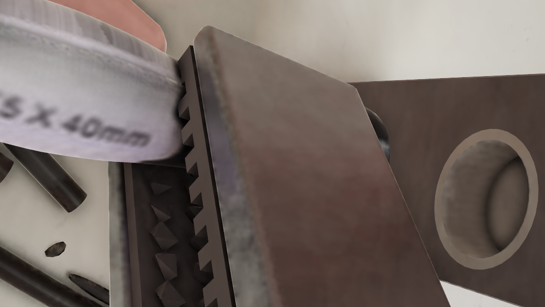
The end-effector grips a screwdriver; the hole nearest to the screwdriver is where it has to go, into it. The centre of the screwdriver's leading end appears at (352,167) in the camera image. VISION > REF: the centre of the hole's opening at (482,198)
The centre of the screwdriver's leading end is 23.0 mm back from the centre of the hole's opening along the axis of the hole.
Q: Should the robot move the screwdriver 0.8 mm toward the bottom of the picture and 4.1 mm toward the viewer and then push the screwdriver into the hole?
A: Not yet. Tilt the screwdriver's tail end 3 degrees toward the bottom of the picture and 8 degrees away from the viewer, pivoting on its leading end. Then make that move, and guide it straight in.
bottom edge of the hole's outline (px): (470,257)
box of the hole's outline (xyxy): [441, 139, 528, 258]
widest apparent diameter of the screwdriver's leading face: 120 px
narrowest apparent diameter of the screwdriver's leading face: 79 px
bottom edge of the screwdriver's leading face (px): (338,226)
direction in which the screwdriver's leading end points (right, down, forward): [0.75, 0.20, 0.62]
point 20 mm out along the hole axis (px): (383,179)
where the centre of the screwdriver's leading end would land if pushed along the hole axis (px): (465,190)
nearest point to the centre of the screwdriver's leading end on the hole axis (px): (366,175)
